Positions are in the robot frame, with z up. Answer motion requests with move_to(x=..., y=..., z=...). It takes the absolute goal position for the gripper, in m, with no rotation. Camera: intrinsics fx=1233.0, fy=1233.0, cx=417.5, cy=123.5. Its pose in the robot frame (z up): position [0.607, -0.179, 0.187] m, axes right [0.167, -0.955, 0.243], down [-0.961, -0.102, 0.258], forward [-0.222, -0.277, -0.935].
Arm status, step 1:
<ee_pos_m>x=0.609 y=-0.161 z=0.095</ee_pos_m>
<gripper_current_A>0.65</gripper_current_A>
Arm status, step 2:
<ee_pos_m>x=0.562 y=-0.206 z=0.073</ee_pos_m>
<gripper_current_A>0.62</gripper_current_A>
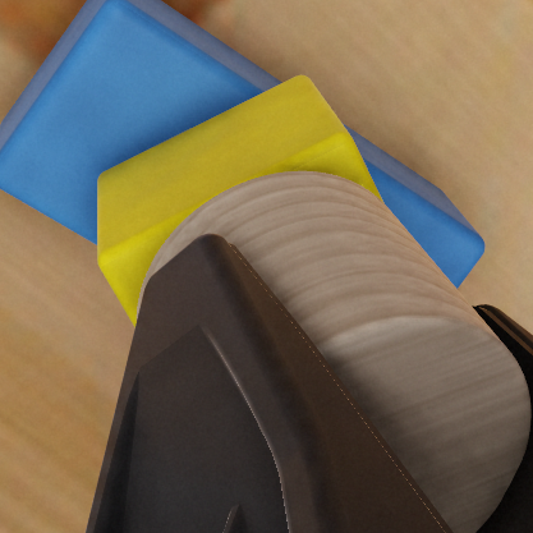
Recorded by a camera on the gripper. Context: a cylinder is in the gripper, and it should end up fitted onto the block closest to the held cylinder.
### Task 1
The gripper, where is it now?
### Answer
x=0.562 y=-0.206 z=0.073
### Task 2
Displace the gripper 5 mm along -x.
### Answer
move_to(x=0.557, y=-0.206, z=0.073)
